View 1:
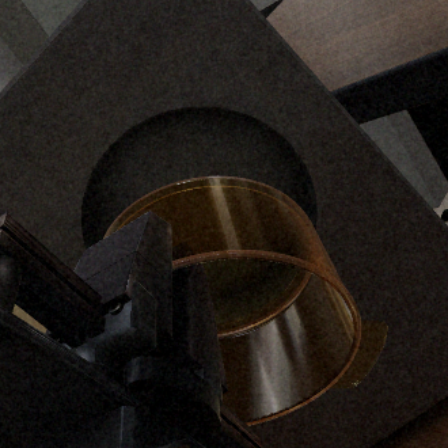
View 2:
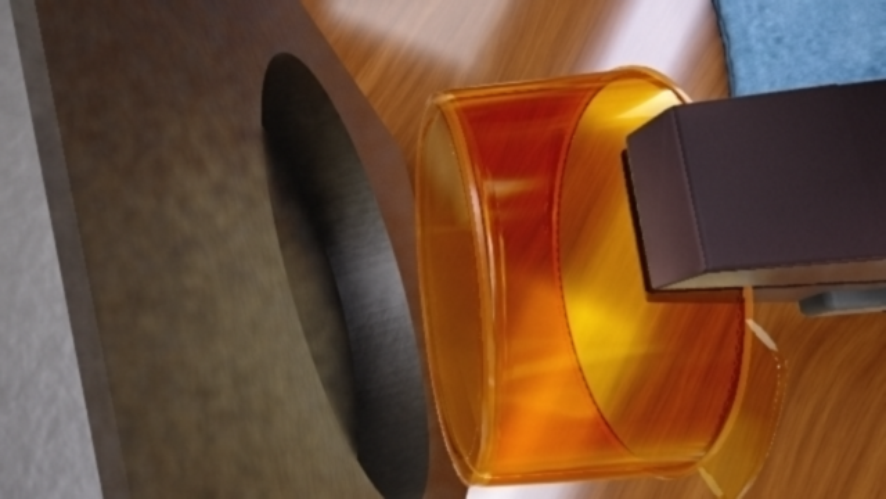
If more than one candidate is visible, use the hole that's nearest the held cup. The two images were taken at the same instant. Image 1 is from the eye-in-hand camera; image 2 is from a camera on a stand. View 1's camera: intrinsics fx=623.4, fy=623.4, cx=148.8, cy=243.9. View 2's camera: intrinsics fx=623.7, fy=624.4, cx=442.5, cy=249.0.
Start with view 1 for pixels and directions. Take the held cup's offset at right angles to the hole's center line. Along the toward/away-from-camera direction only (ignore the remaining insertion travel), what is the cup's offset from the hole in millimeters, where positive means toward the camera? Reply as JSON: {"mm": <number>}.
{"mm": -10.4}
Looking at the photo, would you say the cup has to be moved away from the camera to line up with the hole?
No
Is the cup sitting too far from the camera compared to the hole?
Yes
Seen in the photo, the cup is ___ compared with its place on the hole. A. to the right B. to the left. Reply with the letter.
A
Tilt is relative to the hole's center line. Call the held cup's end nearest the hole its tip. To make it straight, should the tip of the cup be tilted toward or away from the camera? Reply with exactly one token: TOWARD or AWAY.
AWAY
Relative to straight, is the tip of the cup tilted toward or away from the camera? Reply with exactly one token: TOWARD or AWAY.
TOWARD
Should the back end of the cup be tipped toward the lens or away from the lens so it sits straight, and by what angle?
Toward the lens, 18°
